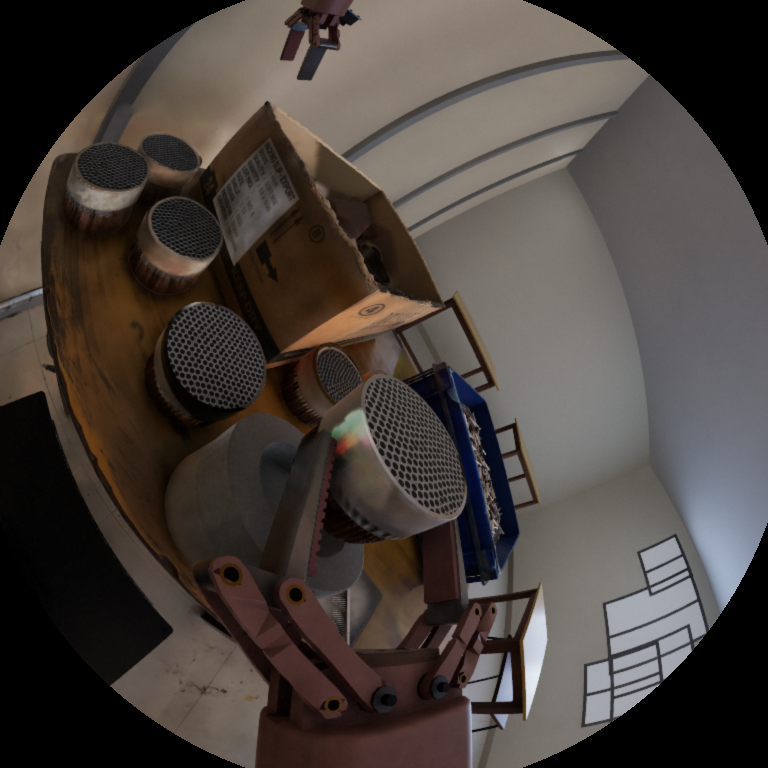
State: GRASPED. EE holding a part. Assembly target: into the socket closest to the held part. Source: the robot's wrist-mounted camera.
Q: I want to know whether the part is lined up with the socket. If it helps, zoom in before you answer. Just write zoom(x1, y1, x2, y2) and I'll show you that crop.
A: zoom(180, 370, 420, 610)
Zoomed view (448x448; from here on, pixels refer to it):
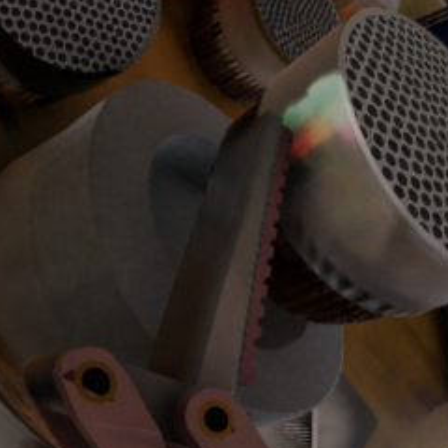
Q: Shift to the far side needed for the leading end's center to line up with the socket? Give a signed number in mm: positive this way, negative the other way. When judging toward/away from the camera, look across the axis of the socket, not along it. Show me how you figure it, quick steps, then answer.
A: Leading end at (310, 212), socket at (237, 237)
Gap along the axis ≈ 28.4 mm
Pushed straight in, it lands at (243, 249)
Its miss has a component of 1.3 px to the near side
Scale that way ≈ 1.45 px/mm
Offset = 1.3 / 1.45 = 0.9 mm
Final answer: 0.9
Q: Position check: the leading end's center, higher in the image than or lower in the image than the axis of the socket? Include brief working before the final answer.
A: Leading end at (310, 212), socket at (237, 237)
Gap along the axis ≈ 28.4 mm
Pushed straight in, it lands at (243, 249)
Its miss has a component of 12.6 px toward the bottom of the picture
Scale that way ≈ 2.95 px/mm
Offset = 12.6 / 2.95 = 4.3 mm
Final answer: Lower
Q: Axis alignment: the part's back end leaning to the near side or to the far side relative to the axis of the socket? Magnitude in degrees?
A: 20 degrees to the near side
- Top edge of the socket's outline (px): (182, 132)
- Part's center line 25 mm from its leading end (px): (365, 181)
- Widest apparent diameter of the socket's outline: 241 px
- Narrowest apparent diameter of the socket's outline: 120 px
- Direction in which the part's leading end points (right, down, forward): [-0.72, 0.56, 0.41]
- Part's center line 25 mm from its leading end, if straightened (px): (375, 175)
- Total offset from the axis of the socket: 4.4 mm
